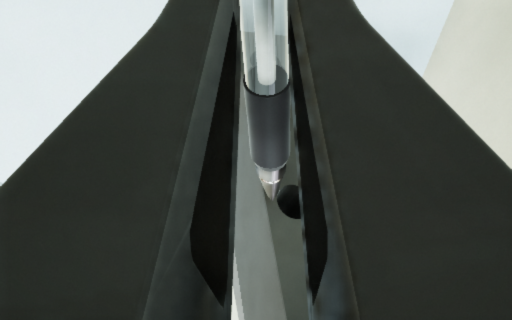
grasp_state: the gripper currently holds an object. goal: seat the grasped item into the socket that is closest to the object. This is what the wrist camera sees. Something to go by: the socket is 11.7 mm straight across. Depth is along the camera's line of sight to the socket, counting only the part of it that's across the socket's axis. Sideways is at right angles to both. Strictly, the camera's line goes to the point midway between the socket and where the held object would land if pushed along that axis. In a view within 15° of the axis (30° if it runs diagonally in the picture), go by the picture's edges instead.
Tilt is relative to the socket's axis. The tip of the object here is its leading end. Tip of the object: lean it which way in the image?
Left
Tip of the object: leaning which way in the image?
Right
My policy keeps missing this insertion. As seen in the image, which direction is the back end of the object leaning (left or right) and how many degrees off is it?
Left, 19.1 degrees
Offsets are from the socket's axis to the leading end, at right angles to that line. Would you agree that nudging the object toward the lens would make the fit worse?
Yes
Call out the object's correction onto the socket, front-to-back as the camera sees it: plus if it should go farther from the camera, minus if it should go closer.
+6 mm
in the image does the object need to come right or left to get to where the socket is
right
